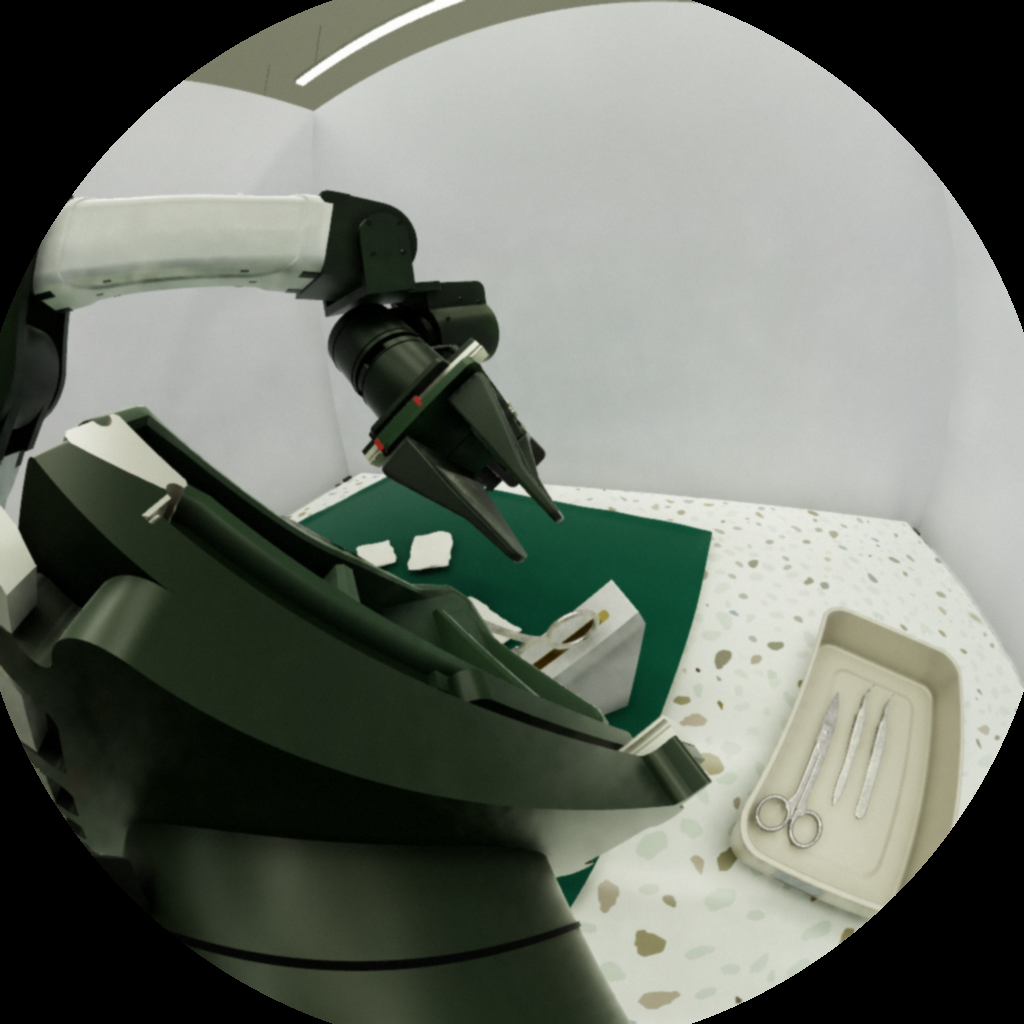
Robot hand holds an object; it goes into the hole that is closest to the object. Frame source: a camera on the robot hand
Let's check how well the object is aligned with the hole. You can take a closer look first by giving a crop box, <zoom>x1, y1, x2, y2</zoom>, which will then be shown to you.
<zoom>440, 510, 690, 760</zoom>
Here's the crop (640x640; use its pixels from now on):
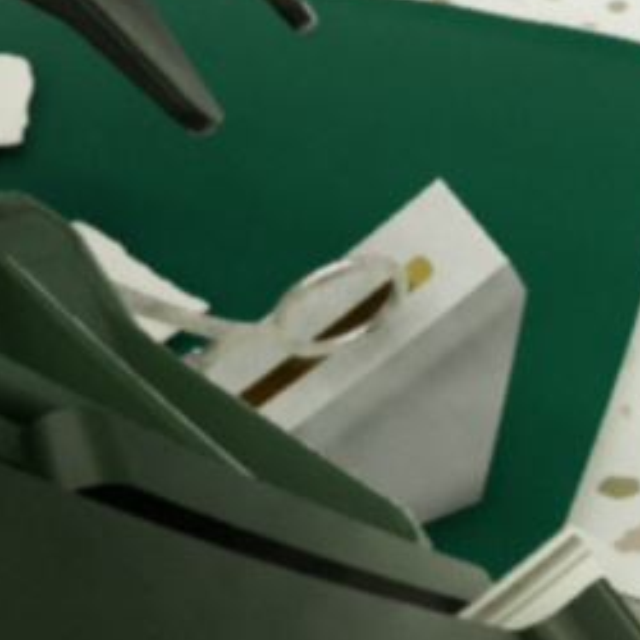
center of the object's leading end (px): [280, 404]
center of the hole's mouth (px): [258, 394]
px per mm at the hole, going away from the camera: 4.7
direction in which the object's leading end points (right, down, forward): [0.58, 0.53, 0.61]
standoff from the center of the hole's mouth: 1.9 mm
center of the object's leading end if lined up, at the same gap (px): [255, 393]
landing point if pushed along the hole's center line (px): [283, 404]
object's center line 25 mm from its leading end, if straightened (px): [233, 399]
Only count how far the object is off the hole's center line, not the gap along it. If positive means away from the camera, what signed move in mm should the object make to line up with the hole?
+5.6 mm
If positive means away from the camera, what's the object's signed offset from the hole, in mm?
-5.6 mm
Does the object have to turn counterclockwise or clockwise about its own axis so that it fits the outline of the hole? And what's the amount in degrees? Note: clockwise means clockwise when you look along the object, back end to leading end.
clockwise, 1°
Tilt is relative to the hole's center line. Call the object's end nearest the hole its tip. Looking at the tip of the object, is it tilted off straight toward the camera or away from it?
Toward
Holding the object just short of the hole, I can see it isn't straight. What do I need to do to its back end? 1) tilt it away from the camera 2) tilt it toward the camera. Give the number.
2
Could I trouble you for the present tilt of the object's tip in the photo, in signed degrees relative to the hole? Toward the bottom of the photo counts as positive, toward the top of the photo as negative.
+9°
